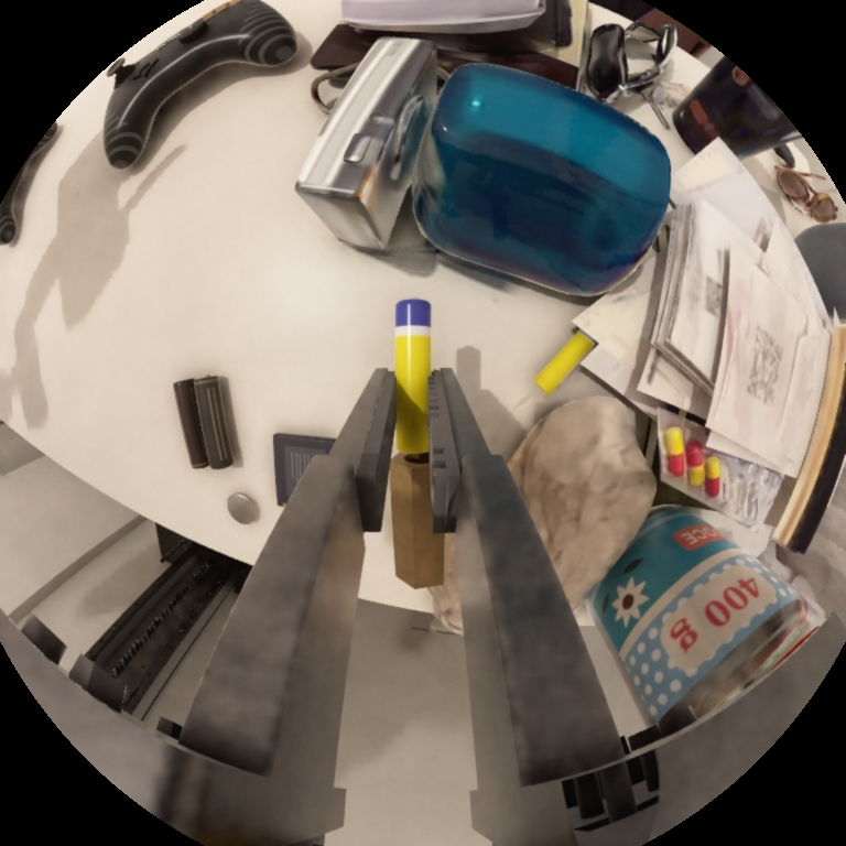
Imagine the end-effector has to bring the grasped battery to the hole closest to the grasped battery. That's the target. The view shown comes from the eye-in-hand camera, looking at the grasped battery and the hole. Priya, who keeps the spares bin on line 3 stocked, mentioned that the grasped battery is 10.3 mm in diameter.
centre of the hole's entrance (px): x=421, y=457
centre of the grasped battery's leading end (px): x=413, y=450
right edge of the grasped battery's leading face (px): x=430, y=450
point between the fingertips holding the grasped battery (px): x=413, y=388
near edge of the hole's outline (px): x=421, y=463
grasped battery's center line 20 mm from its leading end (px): x=413, y=381
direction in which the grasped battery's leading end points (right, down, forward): [0.00, 0.99, 0.15]
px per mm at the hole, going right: 3.3
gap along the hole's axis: 3.4 mm
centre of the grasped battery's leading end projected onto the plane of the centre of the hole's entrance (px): x=413, y=461
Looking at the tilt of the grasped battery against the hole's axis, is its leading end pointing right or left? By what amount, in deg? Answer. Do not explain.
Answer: 0.8° left
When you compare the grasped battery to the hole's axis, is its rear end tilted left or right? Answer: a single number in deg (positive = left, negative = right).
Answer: -0.8
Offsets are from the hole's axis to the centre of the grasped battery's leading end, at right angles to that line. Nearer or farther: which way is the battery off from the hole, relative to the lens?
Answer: Nearer
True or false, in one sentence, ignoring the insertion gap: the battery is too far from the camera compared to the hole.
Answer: False, it is not too far from the camera.
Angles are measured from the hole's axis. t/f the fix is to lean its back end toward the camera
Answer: true
